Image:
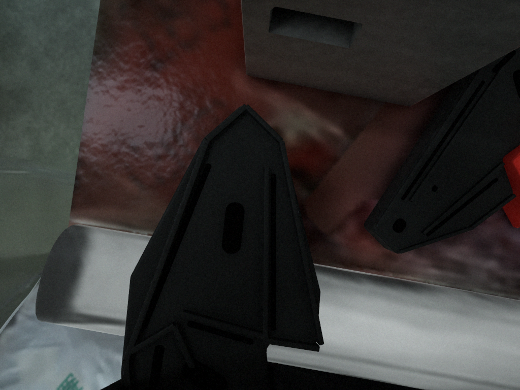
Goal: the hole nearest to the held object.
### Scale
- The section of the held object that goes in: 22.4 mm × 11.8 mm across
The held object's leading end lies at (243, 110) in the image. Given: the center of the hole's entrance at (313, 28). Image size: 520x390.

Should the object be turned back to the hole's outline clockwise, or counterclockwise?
counterclockwise
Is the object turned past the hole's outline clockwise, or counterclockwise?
clockwise
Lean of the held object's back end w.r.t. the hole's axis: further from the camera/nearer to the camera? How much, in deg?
nearer, 4°
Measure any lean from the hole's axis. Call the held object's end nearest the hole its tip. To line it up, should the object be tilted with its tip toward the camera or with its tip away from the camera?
Tilt it 4° with its tip toward the camera.
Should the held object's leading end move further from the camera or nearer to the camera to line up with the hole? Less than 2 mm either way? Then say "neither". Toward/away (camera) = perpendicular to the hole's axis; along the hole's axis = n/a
further
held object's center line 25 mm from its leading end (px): (235, 210)
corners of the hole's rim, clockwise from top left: (270, 5), (364, 24), (349, 48), (268, 32)
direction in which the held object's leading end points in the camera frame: [0.08, -1.00, 0.05]
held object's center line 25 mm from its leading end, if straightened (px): (225, 208)
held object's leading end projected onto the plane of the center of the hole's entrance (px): (262, 11)
